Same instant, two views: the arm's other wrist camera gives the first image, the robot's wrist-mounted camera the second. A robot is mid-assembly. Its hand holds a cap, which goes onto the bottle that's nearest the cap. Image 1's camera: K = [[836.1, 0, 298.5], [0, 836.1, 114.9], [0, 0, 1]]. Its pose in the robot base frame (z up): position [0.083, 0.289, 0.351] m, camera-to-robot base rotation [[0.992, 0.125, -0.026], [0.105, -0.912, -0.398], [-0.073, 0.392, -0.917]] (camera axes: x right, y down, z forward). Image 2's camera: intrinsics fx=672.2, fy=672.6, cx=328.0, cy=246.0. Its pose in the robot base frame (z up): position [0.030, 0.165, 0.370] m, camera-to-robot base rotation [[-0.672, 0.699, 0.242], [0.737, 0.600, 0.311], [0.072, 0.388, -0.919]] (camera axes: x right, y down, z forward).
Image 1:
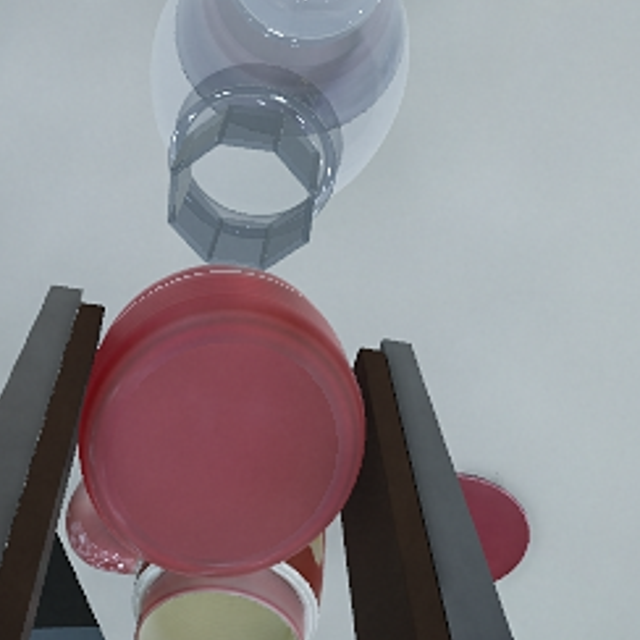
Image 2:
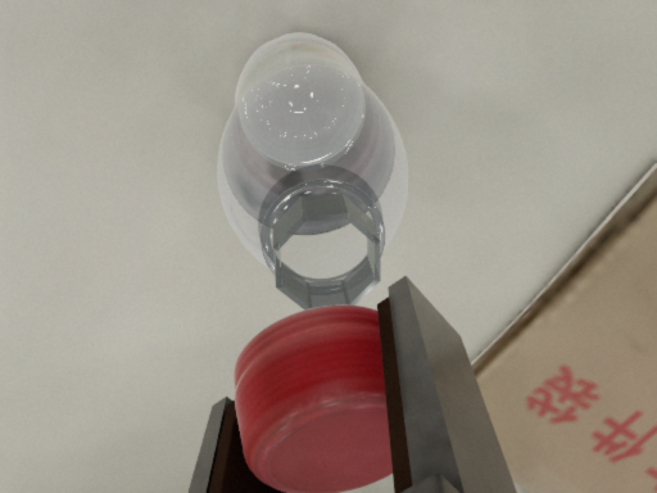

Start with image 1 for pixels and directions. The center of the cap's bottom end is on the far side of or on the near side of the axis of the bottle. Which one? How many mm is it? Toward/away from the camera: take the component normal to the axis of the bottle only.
far side, 2.0 mm

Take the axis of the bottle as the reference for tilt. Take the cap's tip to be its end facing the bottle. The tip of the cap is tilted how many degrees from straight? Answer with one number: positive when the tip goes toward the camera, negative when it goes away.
-21°

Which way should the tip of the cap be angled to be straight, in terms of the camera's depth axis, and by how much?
Toward the camera, 21°

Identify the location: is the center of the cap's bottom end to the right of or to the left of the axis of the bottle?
right

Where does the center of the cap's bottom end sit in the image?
(218, 384)

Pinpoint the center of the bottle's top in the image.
(240, 206)

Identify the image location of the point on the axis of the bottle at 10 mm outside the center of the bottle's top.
(232, 237)

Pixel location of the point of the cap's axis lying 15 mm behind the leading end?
(224, 438)

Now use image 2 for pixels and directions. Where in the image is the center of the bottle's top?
(327, 264)

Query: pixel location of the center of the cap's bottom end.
(322, 363)

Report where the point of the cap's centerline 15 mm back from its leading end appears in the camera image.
(339, 436)

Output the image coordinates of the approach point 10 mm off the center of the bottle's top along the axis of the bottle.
(330, 282)

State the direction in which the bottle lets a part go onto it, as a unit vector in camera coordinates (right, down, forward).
[-0.07, -0.39, 0.92]

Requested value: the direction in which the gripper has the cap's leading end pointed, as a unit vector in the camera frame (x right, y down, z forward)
[-0.20, -0.68, 0.70]

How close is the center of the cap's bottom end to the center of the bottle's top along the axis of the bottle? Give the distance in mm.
41.3 mm

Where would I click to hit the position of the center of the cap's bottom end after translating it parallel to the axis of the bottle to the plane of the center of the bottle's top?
(311, 267)

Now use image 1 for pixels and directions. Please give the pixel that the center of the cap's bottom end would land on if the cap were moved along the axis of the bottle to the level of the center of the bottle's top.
(257, 221)

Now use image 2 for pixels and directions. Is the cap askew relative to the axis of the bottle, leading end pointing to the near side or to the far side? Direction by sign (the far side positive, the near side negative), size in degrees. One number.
-22

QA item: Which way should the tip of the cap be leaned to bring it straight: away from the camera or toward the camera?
The tip should be leaned 22° away from the camera.
